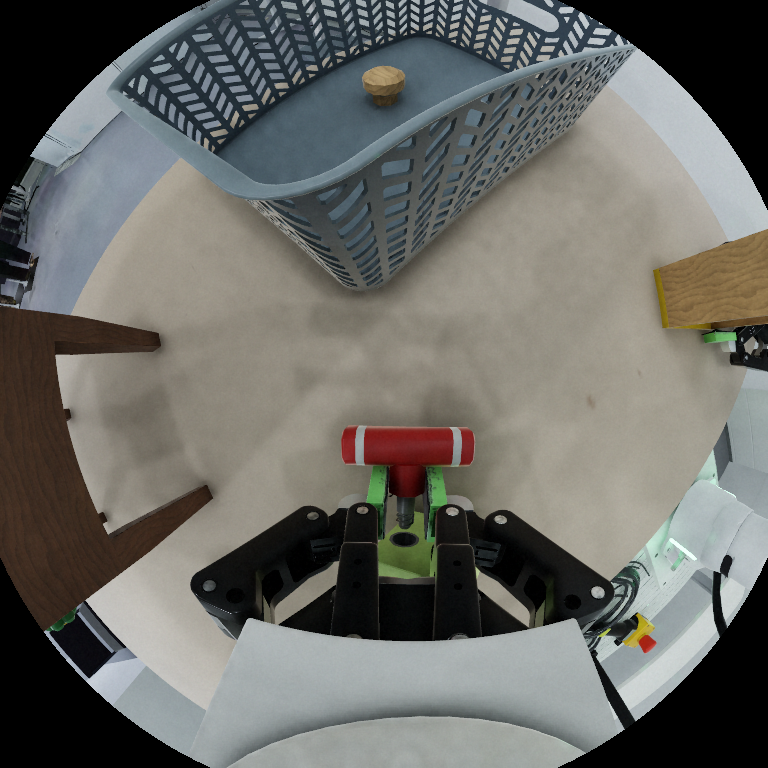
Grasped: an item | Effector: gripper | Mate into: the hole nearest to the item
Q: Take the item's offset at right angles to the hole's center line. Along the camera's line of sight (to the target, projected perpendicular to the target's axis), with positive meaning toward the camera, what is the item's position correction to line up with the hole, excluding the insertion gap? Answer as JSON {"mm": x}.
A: {"mm": -2}
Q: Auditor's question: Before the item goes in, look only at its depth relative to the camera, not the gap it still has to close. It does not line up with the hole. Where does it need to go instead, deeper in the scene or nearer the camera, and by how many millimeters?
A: Deeper in the scene, 2 mm
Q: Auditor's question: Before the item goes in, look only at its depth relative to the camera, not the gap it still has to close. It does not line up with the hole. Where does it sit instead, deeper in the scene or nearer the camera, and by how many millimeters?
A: Nearer the camera, 2 mm
